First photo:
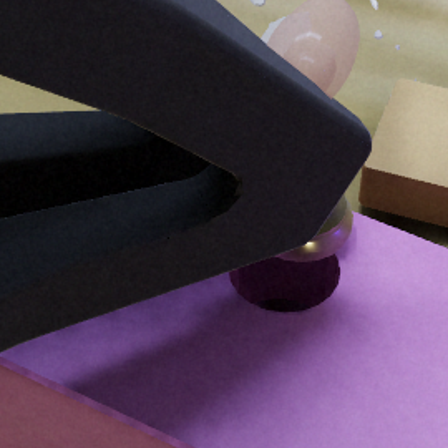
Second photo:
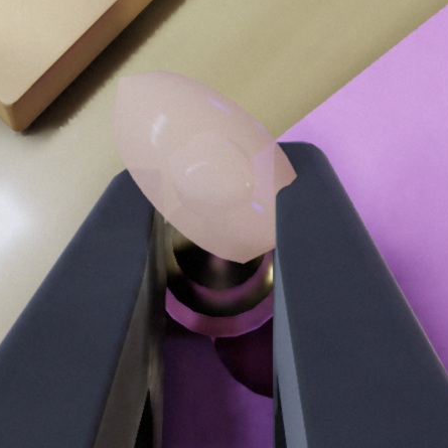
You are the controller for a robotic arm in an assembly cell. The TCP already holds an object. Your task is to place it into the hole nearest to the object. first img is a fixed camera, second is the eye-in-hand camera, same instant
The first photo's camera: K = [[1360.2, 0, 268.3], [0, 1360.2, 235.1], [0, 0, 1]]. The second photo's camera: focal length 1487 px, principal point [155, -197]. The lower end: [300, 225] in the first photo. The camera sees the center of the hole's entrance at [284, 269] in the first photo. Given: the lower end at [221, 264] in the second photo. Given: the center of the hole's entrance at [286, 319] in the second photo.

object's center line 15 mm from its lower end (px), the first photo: [305, 123]
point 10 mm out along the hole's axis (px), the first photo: [288, 202]
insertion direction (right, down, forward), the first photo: [-0.03, 0.69, 0.73]
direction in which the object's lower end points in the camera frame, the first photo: [-0.02, 0.68, 0.73]
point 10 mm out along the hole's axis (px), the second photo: [287, 284]
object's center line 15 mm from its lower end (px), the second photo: [215, 208]
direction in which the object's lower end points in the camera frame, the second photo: [0.06, 0.52, 0.85]
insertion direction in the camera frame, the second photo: [0.06, 0.54, 0.84]
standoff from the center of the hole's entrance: 0 mm
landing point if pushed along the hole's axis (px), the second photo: [221, 265]
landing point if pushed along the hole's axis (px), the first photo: [300, 227]
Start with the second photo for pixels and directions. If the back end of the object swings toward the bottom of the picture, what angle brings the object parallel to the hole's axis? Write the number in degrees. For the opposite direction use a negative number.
-1
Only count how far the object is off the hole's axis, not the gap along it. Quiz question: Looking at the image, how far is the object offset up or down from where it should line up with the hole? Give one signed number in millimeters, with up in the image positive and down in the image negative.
+4 mm
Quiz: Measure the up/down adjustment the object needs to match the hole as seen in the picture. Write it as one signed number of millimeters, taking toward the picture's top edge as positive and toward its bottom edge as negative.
-4 mm
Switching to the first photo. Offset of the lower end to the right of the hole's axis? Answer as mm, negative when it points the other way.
1
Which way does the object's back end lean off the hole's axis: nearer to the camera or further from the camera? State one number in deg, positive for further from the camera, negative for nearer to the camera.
-1
